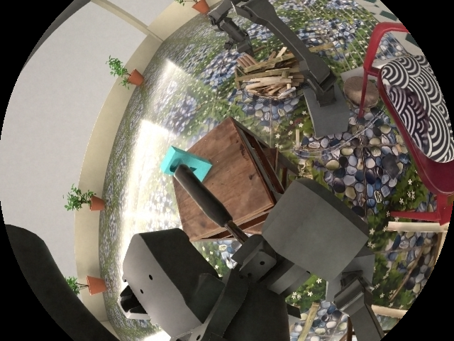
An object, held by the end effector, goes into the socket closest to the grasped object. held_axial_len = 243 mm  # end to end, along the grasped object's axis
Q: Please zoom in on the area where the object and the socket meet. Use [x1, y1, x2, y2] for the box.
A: [130, 150, 230, 250]
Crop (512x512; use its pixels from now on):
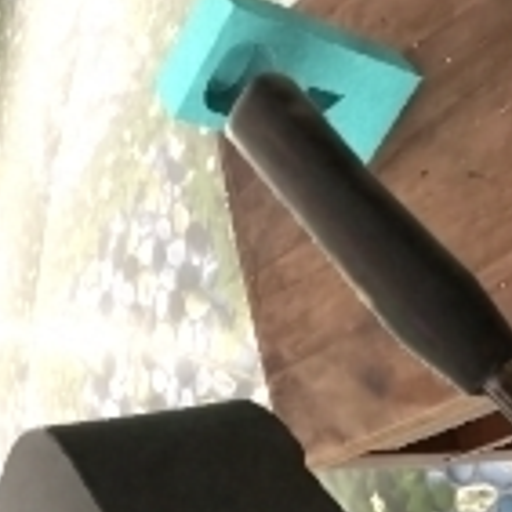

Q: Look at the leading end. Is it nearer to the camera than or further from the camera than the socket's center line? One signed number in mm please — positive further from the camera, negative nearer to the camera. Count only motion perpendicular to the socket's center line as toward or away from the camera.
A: -5.9

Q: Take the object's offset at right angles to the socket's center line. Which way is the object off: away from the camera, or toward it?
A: toward

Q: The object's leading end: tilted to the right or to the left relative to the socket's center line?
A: Left

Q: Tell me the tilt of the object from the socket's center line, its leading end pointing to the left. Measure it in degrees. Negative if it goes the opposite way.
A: 2

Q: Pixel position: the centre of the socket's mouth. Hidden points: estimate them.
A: [240, 79]

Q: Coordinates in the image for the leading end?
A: [258, 105]

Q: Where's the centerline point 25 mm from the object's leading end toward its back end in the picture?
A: [293, 147]

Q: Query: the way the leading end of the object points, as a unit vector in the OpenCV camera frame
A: [-0.63, -0.53, 0.56]

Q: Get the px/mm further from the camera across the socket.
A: 2.1

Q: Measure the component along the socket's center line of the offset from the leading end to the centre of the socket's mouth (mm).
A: 23.9 mm

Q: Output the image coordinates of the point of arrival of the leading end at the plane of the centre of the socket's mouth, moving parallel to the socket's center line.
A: [232, 70]
